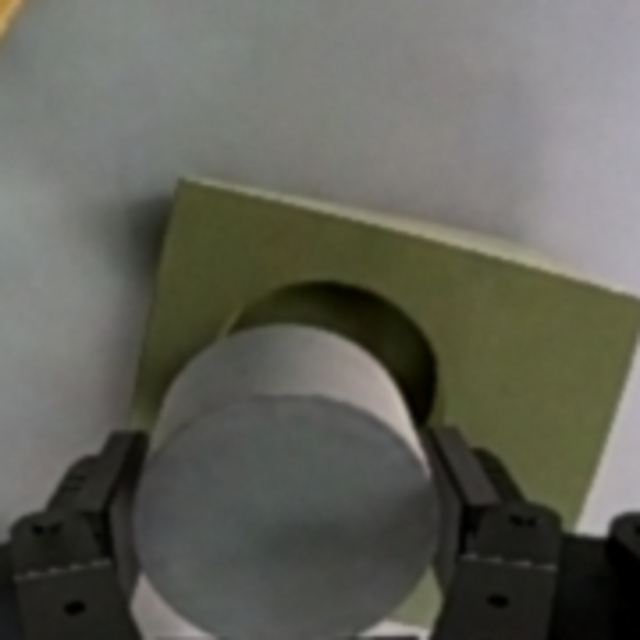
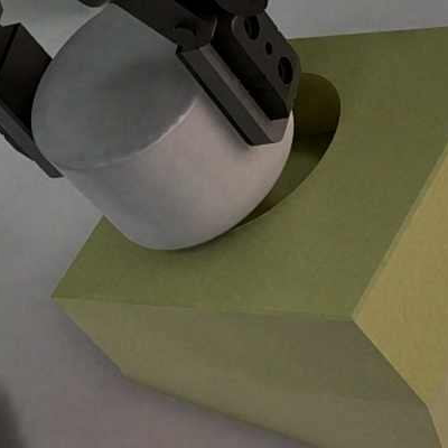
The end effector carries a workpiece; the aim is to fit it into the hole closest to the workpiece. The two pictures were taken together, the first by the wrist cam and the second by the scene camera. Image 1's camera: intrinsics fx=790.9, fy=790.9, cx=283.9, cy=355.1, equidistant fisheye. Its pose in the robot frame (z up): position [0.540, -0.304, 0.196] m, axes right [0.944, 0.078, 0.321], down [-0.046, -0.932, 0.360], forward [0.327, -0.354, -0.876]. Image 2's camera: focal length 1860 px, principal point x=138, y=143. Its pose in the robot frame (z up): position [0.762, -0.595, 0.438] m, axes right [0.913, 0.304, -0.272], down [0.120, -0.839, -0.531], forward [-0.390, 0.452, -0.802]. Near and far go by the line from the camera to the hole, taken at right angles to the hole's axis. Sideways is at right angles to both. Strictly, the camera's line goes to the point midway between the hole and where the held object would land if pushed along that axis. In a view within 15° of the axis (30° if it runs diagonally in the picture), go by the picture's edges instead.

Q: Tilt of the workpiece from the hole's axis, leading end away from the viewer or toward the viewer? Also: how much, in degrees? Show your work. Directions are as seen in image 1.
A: Leading end at x=283, y=443
30 mm back along its center line: x=285, y=515
If it were straight, that would be at x=266, y=493
The difference has a component of 17.0 px away from the viewer
At about 5.11 px/mm, that's 17.0 / 5.11 = 3.3 mm
Its rear end leans asin(3.3 / 30) = 6° that way, so its leading end points toward the viewer
Answer: toward, 6°

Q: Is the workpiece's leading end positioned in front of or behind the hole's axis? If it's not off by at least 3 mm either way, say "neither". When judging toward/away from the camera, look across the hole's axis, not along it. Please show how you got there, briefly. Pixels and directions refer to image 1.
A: Image 1: leading end at x=283, y=443, hole at x=321, y=404
Image 2: leading end at x=201, y=161, hole at x=248, y=152
Let g be the gap along the axis, d the offset away from image 1's camera, and s the offset to the right in image 1
s ≈ -5.8 mm
In image 1 it looks 9.8 mm out along the axis: 0.26 g + 0.96 d + 0.06 s = 9.8
In image 2 it looks 5.9 mm out along the axis: 0.86 g - 0.27 d - 0.44 s = 5.9
Solving: g = 6.6 mm, d = 8.8 mm
Answer: behind

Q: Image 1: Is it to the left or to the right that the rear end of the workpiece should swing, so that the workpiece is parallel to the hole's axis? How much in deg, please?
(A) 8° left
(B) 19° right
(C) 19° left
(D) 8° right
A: A
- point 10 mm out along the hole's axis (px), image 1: x=319, y=417
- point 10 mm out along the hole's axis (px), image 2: x=226, y=126
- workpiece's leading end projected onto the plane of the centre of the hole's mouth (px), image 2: x=216, y=178
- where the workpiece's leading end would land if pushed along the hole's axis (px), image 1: x=286, y=434

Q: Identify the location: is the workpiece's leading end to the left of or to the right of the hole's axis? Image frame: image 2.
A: left
